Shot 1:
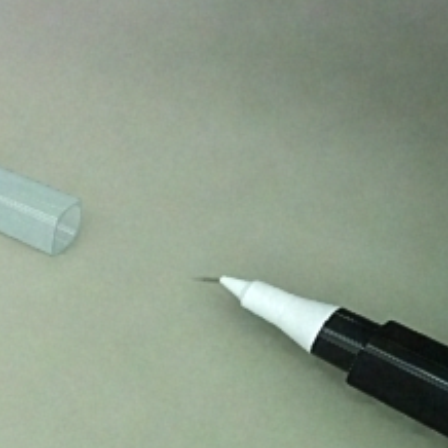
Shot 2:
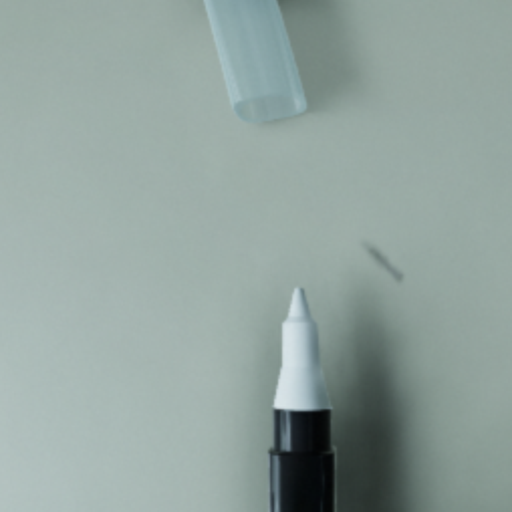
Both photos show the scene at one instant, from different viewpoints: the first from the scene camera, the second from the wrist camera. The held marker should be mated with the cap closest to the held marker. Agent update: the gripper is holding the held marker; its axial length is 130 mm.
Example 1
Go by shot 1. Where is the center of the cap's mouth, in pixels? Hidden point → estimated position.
(67, 227)

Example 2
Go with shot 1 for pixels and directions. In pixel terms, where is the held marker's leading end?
(220, 277)

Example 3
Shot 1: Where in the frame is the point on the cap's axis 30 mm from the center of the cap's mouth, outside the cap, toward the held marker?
(221, 293)

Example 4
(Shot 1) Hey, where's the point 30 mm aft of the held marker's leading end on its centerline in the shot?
(416, 376)

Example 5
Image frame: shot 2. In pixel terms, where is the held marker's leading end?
(298, 286)

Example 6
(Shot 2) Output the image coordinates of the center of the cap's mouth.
(270, 107)

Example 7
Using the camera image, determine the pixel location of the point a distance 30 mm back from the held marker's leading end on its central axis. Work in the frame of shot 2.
(303, 492)

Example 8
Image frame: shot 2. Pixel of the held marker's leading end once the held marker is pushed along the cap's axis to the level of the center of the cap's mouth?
(257, 100)

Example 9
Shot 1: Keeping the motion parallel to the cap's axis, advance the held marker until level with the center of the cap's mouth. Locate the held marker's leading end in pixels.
(66, 214)

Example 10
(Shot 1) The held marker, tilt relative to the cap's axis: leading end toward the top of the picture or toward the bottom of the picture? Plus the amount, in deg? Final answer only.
Up, 4°

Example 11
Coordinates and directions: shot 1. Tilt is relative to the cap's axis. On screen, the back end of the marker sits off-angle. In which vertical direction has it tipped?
Down

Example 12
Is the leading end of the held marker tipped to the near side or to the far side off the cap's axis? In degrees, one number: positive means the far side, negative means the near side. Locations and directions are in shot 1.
7

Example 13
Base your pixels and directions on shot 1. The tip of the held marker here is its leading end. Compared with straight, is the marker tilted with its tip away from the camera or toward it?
It's tilted with its tip away from the camera.

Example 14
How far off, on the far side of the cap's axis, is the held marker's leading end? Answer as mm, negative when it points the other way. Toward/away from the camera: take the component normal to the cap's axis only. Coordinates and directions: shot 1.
-3.2

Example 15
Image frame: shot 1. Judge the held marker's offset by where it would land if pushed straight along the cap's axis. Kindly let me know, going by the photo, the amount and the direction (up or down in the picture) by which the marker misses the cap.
Up, 2.3 mm

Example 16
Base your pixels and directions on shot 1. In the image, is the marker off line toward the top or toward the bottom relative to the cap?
Toward the top
